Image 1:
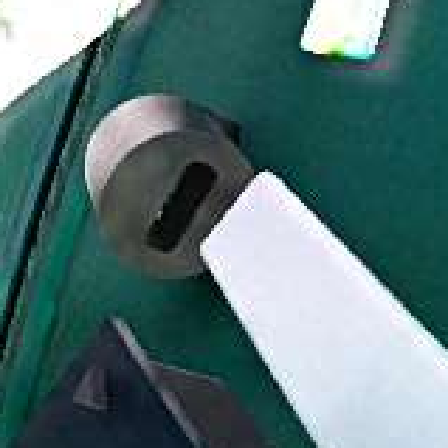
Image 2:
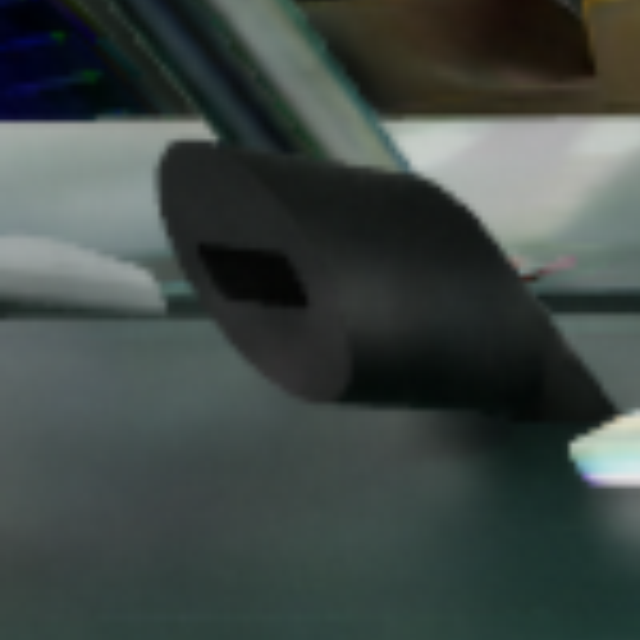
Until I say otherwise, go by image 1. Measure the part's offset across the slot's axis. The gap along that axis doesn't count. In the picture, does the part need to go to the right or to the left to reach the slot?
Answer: It needs to go to the left.
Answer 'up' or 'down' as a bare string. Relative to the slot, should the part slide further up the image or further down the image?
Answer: down
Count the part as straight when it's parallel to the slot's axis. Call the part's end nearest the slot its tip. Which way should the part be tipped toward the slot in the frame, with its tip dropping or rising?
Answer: rising
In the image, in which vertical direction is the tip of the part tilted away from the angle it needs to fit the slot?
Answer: Down
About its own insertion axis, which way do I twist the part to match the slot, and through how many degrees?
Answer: Counterclockwise, through 8.5 degrees.
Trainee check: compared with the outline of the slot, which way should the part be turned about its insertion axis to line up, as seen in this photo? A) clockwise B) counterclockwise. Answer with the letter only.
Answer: B
